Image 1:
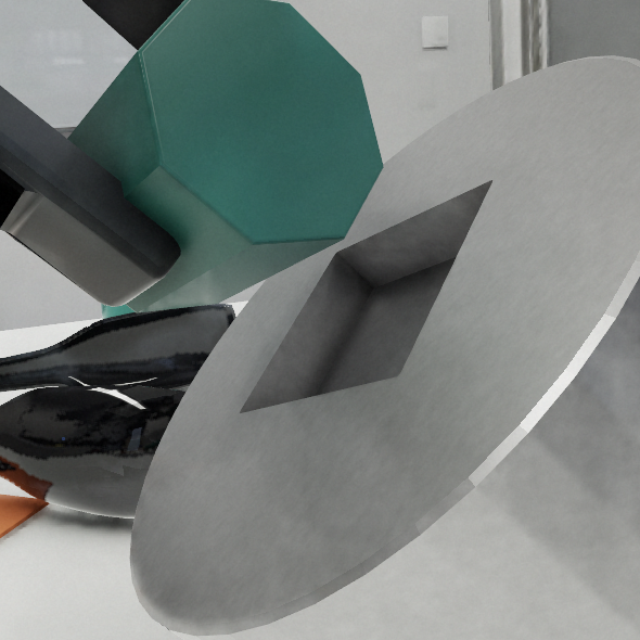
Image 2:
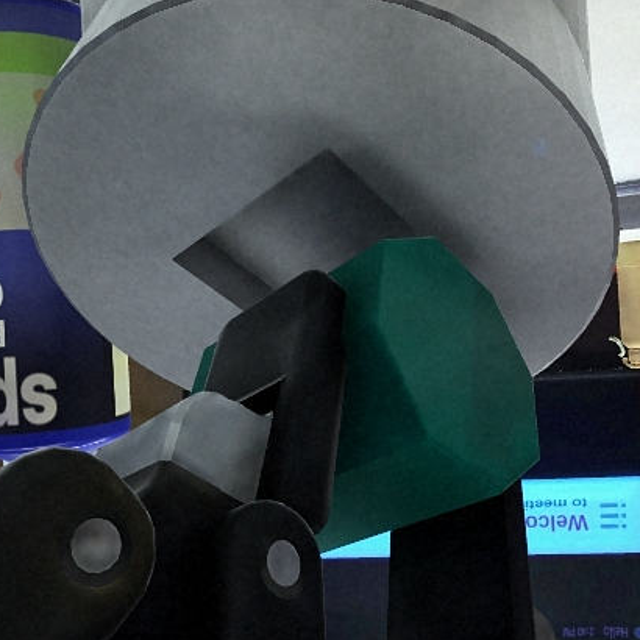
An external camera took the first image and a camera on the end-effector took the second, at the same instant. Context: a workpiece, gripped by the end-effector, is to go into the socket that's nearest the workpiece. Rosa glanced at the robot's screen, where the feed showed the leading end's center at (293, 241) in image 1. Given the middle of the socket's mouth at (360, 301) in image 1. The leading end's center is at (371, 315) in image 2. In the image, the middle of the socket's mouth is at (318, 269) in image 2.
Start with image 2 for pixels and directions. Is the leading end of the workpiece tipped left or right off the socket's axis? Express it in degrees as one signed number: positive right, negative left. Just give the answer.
0.9

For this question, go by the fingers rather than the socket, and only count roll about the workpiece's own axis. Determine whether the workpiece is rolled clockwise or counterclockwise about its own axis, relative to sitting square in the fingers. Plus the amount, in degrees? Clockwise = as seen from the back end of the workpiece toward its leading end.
1.1° counterclockwise

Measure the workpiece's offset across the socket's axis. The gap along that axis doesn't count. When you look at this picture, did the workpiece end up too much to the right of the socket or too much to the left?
right

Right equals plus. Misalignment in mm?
10.8 mm

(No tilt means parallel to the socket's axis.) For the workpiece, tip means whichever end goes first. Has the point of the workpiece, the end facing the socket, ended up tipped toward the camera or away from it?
Away from it

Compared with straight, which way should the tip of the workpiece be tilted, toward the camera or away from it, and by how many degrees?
Toward the camera, 1.8°

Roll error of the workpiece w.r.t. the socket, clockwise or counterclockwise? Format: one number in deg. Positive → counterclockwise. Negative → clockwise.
0.5

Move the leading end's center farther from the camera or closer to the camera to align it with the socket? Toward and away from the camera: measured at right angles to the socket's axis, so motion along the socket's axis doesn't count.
farther

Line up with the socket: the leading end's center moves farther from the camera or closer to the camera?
farther
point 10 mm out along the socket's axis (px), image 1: (317, 260)
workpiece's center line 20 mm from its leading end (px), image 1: (203, 162)
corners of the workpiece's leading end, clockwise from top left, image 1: (258, 238), (388, 160), (341, 245), (212, 310)
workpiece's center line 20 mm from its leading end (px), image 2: (361, 406)
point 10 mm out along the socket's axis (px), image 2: (312, 308)
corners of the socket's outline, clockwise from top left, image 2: (171, 259), (327, 146), (467, 280), (311, 360)
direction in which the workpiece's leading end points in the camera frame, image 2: [0.09, -0.72, 0.69]
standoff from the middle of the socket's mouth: 12.1 mm
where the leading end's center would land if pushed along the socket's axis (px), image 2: (376, 267)
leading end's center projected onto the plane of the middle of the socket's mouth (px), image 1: (342, 287)
